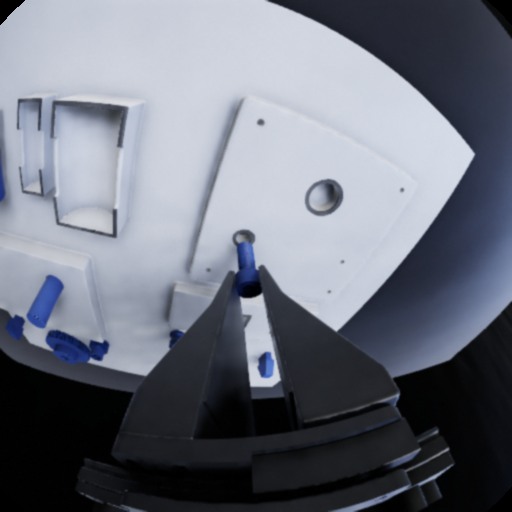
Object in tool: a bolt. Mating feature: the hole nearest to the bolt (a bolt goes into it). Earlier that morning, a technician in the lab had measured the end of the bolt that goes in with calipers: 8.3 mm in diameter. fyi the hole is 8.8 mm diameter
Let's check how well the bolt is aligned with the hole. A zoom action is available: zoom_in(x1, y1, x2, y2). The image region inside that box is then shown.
zoom_in(180, 210, 280, 310)
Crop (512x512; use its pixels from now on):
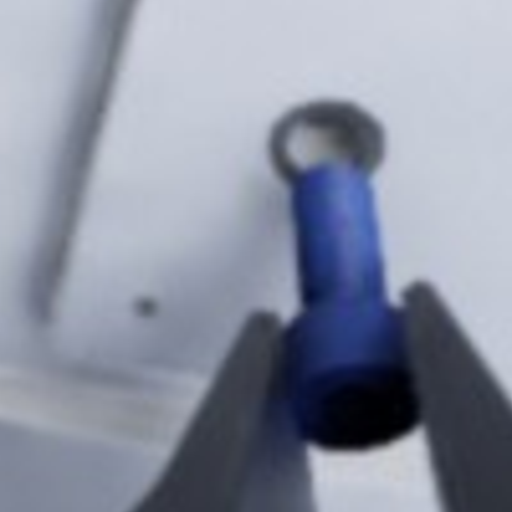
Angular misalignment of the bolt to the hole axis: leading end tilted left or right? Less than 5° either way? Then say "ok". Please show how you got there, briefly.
Leading end at (332, 192)
20 mm back along its center line: (348, 340)
If it were straight, that would be at (346, 330)
The difference has a component of 0.6 px right
At about 11.01 px/mm, that's 0.6 / 11.01 = 0.1 mm
Its rear end leans asin(0.1 / 20) = 0° that way
Answer: ok
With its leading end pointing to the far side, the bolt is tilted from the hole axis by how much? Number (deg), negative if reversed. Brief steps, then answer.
Leading end at (332, 192)
20 mm back along its center line: (348, 340)
If it were straight, that would be at (346, 330)
The difference has a component of 9.9 px to the far side
At about 7.67 px/mm, that's 9.9 / 7.67 = 1.3 mm
Its rear end leans asin(1.3 / 20) = 4° that way, so its leading end points to the near side
Answer: -4
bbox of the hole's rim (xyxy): [286, 114, 367, 179]
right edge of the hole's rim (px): (368, 143)
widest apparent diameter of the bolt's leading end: 81 px
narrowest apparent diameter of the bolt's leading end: 59 px
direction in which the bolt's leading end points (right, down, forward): [-0.11, -0.70, 0.71]
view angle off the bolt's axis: 43°
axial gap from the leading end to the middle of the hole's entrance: 8.1 mm
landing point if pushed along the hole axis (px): (327, 145)
